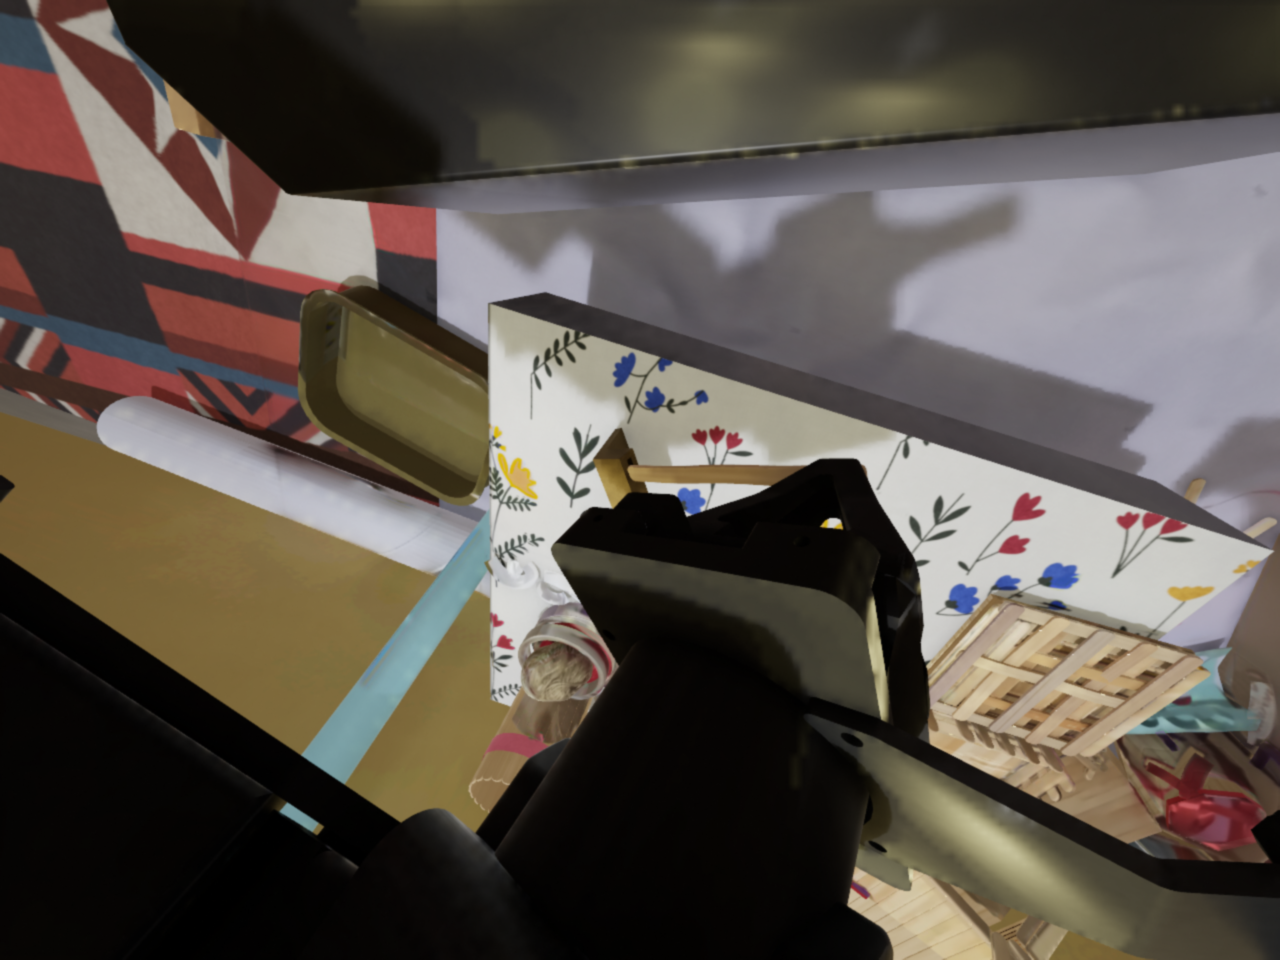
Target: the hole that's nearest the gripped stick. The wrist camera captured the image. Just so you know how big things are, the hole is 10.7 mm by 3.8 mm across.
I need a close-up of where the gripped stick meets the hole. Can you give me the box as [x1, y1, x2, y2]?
[550, 420, 690, 560]
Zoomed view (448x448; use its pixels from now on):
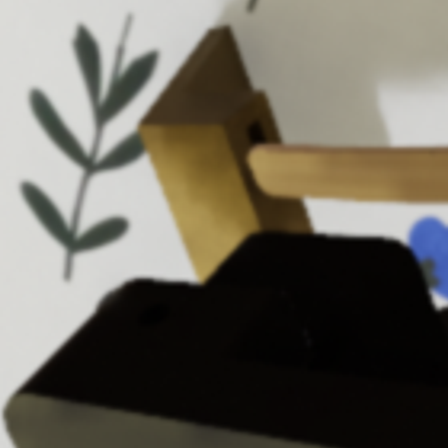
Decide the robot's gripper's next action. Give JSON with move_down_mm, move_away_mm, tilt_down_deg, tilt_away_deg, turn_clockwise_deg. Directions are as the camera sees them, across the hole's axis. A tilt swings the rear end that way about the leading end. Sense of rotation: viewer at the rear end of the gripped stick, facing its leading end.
{"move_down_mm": -3.5, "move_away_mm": 16.4, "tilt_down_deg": 0, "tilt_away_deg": 0, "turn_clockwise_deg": 5}
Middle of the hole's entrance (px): (261, 150)
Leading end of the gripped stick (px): (256, 170)
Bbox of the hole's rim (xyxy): [245, 118, 276, 181]
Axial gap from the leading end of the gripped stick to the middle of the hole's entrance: 13 mm
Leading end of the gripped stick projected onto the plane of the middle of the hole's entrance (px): (198, 169)
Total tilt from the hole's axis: 1 deg
